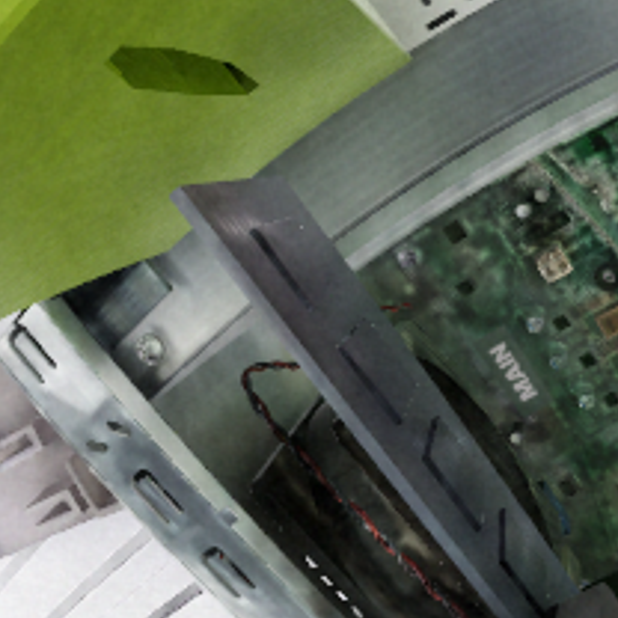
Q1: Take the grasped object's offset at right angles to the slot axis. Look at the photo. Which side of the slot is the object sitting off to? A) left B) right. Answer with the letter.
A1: A
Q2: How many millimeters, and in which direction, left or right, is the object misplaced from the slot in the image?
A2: 3.1 mm, left
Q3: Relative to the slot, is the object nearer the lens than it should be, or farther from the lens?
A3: Farther
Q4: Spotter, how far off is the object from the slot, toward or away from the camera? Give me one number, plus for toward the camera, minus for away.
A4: -10.3 mm
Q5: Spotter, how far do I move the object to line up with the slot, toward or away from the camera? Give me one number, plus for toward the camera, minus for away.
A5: +10.3 mm
